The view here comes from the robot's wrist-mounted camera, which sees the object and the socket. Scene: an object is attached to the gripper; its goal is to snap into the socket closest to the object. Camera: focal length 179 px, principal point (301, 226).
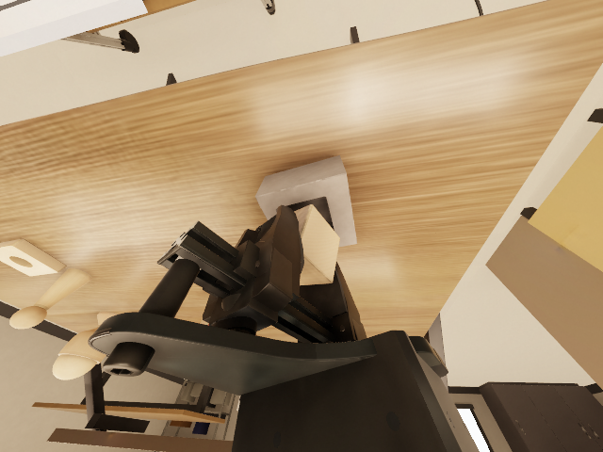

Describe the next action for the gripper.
Swing the object's tail end 13 deg right and 10 deg toward the camera, pivoting on its leading end. Twist it 20 deg clockwise, as seen from its tail end. Then slide it straight in.
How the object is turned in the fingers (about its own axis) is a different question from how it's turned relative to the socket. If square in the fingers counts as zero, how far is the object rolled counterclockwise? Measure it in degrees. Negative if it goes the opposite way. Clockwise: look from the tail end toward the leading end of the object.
0
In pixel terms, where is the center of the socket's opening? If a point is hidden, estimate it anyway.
(306, 223)
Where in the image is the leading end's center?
(307, 228)
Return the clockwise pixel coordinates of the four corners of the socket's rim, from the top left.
(273, 208), (325, 195), (336, 237), (291, 245)
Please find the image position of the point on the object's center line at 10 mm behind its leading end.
(302, 241)
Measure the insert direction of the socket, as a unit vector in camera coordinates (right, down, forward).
[0.05, -0.63, 0.78]
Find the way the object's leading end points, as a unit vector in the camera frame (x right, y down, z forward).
[0.26, -0.73, 0.63]
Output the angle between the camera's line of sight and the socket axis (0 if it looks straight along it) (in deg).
38 deg
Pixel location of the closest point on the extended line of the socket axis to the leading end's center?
(306, 228)
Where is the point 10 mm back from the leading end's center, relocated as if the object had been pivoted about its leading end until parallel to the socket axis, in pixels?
(306, 239)
